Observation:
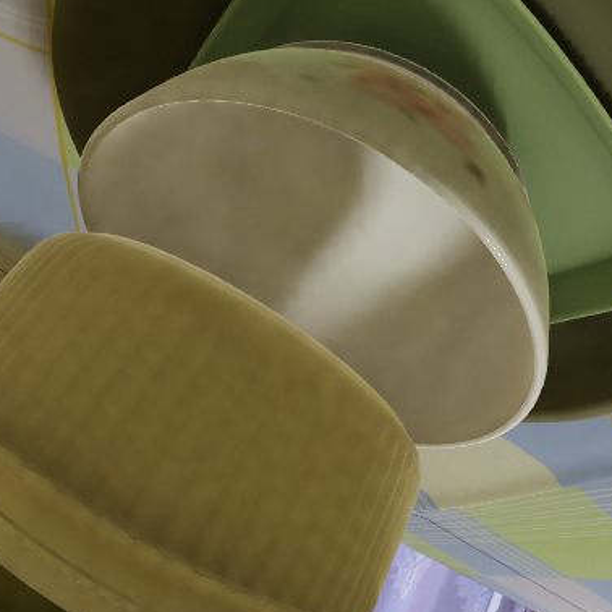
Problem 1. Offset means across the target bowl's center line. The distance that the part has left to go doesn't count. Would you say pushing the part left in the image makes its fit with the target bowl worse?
Yes

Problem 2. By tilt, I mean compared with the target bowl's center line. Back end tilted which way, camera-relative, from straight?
Away from the camera.

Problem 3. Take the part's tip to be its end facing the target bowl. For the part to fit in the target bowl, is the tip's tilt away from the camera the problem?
No

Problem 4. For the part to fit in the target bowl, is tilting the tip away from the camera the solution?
Yes

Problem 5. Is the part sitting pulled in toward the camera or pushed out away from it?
Pushed out away from the camera, 5.8 mm.

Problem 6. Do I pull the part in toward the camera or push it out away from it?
Pull it in toward the camera, 5.8 mm.

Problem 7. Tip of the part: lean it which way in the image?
Left

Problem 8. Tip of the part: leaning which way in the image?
Right

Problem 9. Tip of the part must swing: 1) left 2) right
1
